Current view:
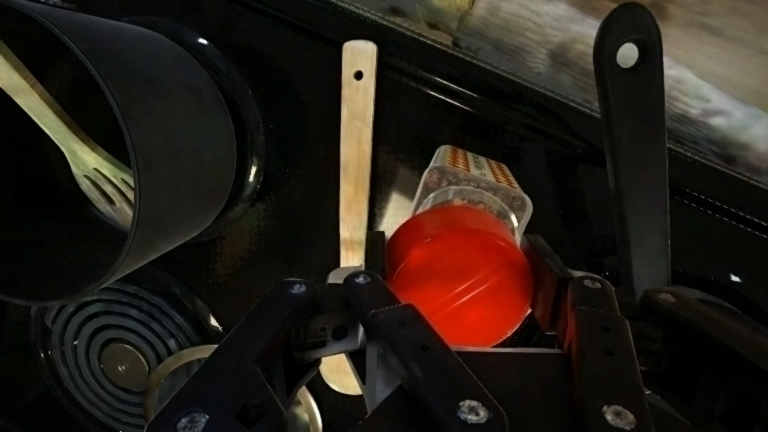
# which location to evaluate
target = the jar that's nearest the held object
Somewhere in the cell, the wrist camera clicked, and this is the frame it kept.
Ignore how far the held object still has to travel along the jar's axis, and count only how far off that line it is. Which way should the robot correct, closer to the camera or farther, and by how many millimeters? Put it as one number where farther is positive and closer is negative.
-1 mm
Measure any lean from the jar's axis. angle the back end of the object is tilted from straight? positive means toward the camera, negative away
-7.8°
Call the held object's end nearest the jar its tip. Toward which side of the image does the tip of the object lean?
Left
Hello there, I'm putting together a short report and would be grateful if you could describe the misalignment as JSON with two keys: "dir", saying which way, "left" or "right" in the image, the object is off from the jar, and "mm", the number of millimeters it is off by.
{"dir": "left", "mm": 5}
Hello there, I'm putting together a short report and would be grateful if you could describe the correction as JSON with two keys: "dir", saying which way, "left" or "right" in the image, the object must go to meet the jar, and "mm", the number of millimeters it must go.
{"dir": "right", "mm": 5}
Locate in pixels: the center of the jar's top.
[462, 254]
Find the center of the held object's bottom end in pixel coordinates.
[449, 268]
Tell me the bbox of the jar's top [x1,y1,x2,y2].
[405, 198, 522, 306]
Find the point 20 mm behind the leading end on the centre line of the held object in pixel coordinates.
[457, 296]
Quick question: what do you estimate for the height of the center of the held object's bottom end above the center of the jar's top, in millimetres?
14 mm
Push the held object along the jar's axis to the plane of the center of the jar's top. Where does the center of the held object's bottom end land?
[449, 256]
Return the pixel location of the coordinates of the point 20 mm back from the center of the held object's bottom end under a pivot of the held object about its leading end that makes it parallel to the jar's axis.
[448, 289]
